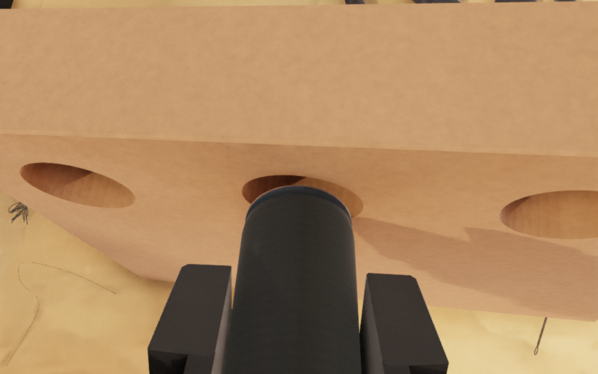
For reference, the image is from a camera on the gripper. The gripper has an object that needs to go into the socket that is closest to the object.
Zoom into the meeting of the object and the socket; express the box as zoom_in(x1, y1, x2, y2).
zoom_in(110, 34, 450, 374)
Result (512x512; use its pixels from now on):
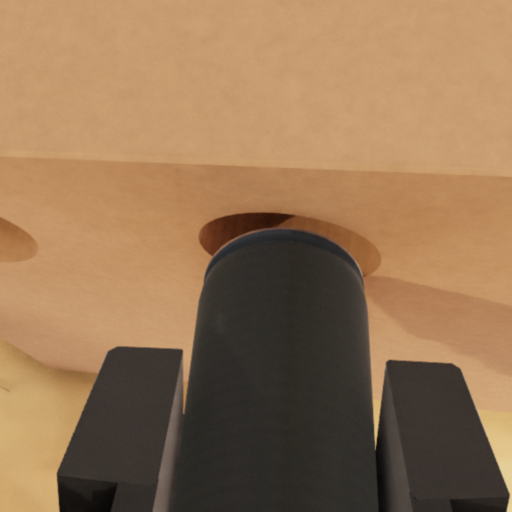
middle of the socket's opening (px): (289, 251)
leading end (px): (283, 283)
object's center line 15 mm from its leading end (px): (280, 384)
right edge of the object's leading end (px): (362, 290)
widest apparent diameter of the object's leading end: 159 px
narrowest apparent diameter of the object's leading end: 107 px
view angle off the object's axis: 47.6°
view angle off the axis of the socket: 68.9°
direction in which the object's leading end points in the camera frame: [0.03, -0.70, 0.72]
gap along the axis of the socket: 5 mm
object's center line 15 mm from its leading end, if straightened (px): (266, 405)
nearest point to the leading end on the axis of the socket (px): (284, 289)
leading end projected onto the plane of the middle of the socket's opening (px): (289, 245)

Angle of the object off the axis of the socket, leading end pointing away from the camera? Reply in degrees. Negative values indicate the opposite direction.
23.6

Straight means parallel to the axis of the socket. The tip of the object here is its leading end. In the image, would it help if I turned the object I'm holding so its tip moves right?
Yes

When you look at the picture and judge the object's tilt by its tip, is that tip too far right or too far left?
The tip is too far left.

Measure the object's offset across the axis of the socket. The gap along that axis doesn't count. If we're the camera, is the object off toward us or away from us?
toward us
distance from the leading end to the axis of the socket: 2 mm
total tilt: 24.0°
